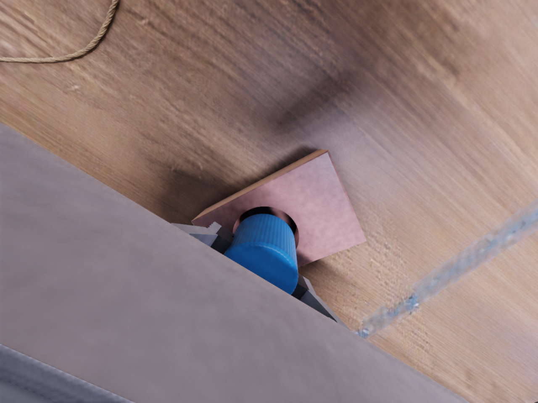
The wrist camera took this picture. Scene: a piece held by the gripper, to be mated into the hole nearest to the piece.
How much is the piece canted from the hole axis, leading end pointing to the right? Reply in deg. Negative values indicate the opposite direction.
0.3
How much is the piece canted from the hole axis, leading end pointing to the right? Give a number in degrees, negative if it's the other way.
0.3
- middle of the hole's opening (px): (265, 237)
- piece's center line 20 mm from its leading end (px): (260, 260)
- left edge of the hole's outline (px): (232, 231)
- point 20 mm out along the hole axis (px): (262, 255)
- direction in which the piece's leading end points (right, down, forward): [0.07, -0.33, 0.94]
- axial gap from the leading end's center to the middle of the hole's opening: 2.1 mm
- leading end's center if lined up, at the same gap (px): (265, 239)
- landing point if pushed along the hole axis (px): (264, 239)
